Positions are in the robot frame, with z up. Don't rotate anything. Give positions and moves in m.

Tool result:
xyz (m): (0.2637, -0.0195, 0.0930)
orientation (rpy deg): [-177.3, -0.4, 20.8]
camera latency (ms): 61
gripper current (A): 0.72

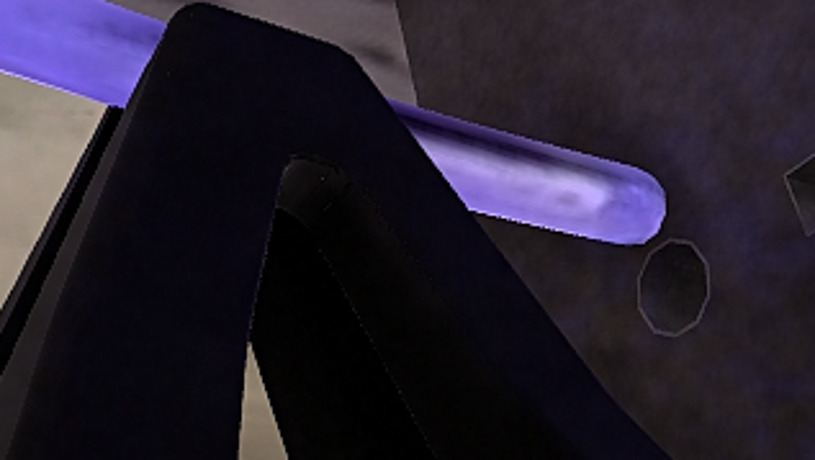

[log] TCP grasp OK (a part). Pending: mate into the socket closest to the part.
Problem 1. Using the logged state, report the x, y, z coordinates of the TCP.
(0.2637, -0.0195, 0.0930)
